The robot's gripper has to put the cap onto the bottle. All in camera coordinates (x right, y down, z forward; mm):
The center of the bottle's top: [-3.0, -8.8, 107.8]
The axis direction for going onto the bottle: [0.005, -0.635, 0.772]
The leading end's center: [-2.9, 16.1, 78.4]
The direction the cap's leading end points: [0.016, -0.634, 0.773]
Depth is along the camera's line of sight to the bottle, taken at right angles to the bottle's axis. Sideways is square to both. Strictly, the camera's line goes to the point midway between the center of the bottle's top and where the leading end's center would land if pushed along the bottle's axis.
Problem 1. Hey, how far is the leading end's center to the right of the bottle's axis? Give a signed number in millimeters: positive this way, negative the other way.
0.3

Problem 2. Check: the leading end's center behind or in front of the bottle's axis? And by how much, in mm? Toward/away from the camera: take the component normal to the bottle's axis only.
Behind, 0.5 mm

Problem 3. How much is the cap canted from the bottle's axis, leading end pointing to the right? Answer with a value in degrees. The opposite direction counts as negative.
1
